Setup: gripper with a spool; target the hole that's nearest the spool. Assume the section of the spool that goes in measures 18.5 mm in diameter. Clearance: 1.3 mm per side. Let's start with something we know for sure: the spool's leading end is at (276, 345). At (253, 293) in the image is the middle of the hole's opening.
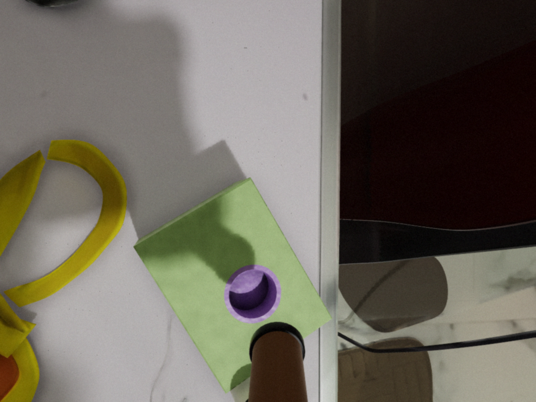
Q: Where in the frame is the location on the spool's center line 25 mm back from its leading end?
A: (279, 394)
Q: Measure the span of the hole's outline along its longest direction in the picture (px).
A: 50 px
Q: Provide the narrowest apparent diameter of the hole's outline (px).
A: 47 px
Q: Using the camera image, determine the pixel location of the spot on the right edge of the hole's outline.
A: (276, 292)
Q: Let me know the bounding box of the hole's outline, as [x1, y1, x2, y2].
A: [229, 269, 276, 318]
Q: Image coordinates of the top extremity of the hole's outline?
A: (253, 269)
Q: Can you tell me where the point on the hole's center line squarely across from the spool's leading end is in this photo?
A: (278, 318)
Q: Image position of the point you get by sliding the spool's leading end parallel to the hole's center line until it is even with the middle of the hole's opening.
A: (251, 314)
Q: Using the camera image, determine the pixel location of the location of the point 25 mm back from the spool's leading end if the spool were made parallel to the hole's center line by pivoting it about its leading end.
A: (299, 374)
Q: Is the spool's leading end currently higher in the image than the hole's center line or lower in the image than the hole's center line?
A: lower
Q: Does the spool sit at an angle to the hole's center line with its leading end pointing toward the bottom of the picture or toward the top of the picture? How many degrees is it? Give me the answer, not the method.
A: up, 13.6°
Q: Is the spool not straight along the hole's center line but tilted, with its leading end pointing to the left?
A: no
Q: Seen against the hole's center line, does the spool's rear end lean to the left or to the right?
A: left
